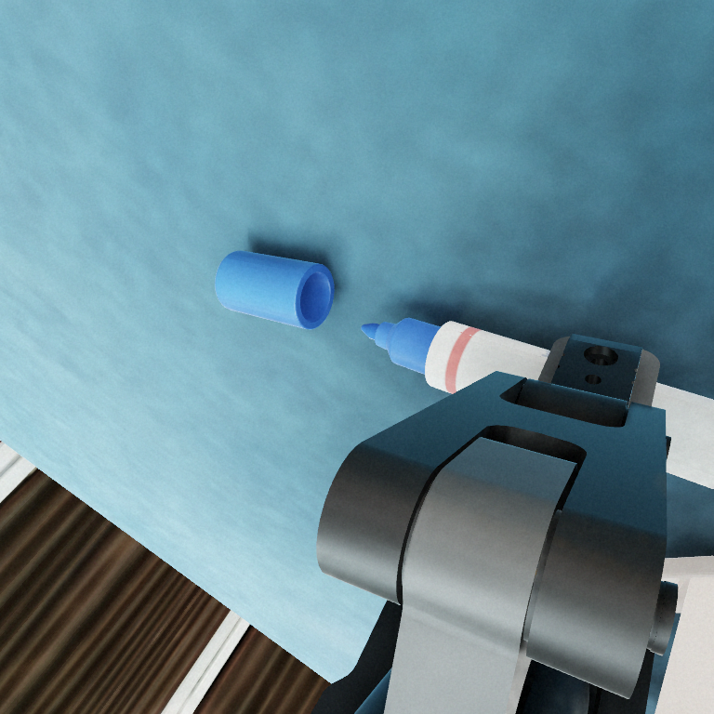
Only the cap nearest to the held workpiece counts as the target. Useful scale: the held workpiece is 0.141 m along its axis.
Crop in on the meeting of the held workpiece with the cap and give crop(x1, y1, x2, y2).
crop(240, 200, 480, 440)
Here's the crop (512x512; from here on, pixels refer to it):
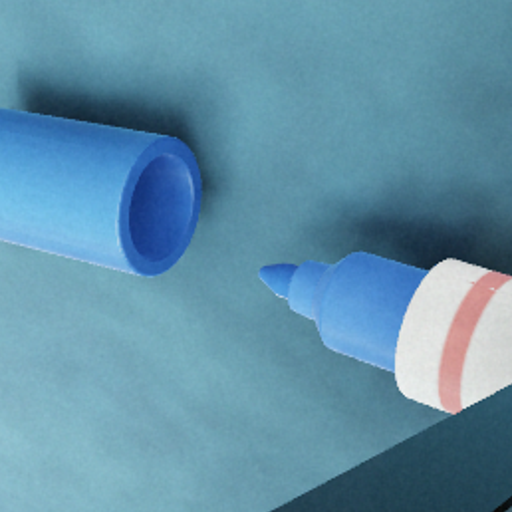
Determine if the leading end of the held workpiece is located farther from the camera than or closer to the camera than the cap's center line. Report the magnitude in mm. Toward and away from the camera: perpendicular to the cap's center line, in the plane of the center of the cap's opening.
Farther, 6.8 mm
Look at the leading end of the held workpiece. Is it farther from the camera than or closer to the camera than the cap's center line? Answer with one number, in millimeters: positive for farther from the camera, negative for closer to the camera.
6.8
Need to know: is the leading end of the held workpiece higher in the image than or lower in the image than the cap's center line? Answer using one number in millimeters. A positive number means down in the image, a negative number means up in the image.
5.5
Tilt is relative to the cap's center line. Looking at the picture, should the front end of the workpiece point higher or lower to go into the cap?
lower
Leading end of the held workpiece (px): (261, 271)
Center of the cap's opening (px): (162, 207)
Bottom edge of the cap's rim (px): (151, 259)
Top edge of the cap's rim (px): (173, 156)
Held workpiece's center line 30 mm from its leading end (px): (462, 338)
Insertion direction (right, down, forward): [-0.84, -0.22, 0.50]
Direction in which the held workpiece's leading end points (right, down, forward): [-0.81, -0.30, 0.50]
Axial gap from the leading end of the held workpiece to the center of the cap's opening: 13.0 mm
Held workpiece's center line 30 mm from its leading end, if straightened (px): (468, 320)
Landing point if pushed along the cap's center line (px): (181, 253)
